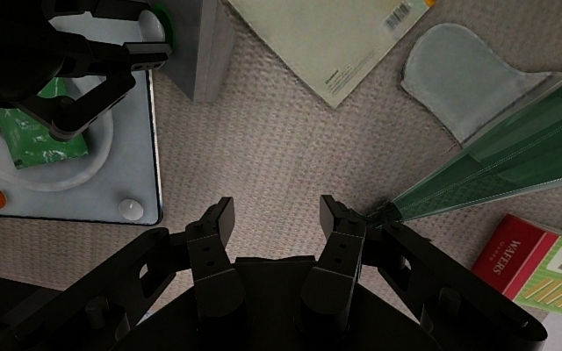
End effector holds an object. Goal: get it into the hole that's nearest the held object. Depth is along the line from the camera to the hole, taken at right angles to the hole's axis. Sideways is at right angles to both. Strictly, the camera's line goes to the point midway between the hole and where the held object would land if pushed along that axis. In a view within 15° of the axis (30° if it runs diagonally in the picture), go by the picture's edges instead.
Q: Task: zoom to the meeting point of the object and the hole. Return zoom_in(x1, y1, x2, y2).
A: zoom_in(120, 0, 220, 100)
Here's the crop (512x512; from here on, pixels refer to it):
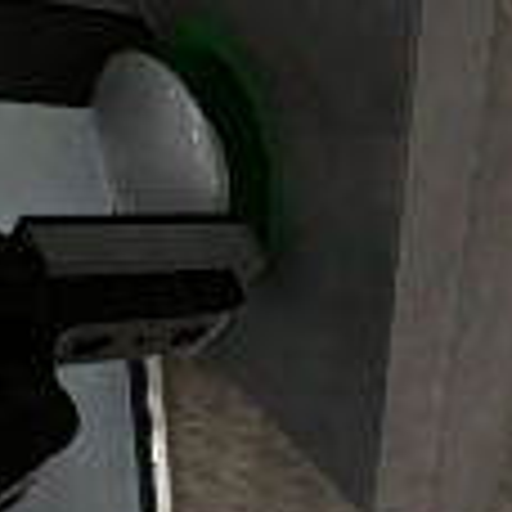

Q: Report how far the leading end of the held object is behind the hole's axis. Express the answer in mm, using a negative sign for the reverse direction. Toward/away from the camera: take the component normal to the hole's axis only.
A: 2

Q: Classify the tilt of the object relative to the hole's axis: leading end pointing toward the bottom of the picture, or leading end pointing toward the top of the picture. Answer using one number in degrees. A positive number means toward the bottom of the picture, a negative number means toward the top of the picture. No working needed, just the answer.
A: 0

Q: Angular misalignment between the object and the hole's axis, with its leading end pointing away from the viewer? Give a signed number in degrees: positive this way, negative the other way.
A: 9

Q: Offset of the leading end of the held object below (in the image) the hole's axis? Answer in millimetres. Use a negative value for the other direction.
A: 1

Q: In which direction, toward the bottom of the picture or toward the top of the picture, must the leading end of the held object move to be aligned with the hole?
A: Up
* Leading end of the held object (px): [190, 164]
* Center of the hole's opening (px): [221, 158]
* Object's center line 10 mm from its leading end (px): [133, 161]
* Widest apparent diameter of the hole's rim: 221 px
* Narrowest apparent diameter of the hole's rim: 86 px
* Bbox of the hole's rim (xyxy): [172, 46, 271, 261]
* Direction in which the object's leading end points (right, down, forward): [0.50, -0.44, 0.75]
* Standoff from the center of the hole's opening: 4 mm
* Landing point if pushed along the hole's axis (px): [216, 165]
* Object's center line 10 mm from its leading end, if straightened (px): [128, 161]
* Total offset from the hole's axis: 3 mm
